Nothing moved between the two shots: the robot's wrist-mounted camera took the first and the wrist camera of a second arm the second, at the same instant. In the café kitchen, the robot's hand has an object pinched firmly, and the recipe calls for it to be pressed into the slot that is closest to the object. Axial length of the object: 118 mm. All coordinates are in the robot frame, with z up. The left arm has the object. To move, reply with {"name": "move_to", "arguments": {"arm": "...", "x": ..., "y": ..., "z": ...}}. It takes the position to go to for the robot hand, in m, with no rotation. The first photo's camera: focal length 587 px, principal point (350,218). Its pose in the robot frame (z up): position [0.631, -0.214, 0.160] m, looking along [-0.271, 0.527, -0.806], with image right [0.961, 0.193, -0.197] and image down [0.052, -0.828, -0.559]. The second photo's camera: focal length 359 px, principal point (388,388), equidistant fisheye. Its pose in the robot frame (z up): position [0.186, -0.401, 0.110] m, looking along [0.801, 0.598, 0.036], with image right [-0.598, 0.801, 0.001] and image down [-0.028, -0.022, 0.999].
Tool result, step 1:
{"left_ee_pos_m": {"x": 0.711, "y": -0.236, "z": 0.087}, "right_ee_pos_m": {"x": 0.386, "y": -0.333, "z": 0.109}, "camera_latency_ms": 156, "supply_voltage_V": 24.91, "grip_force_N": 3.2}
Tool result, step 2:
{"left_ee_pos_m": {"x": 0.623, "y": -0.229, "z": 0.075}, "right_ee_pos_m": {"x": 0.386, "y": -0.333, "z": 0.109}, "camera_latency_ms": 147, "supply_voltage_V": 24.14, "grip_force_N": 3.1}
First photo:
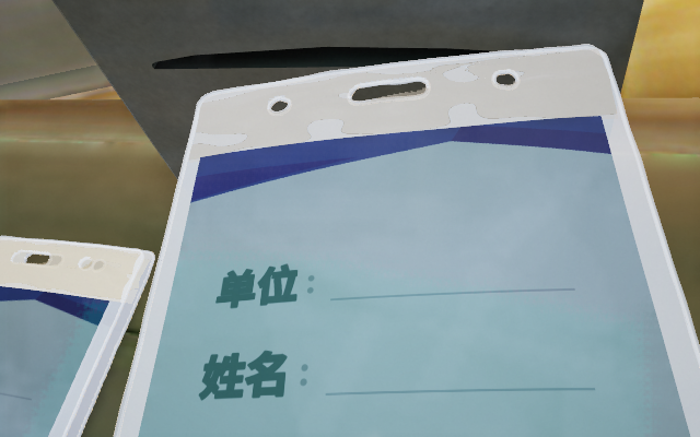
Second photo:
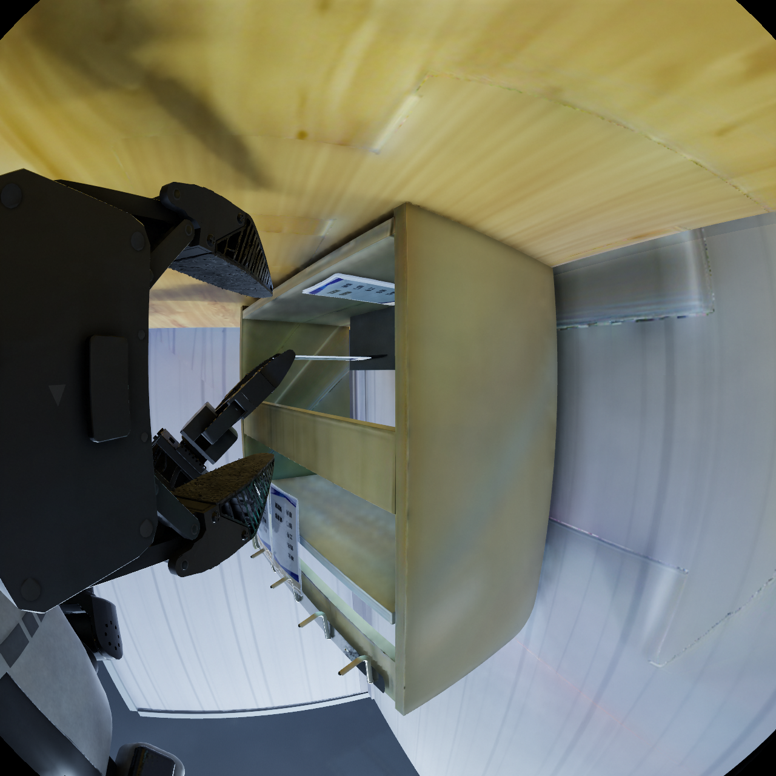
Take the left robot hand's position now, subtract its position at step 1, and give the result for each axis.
{"x": -0.088, "y": 0.007, "z": -0.012}
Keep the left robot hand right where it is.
{"name": "move_to", "arguments": {"arm": "left", "x": 0.623, "y": -0.229, "z": 0.075}}
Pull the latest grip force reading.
3.1 N
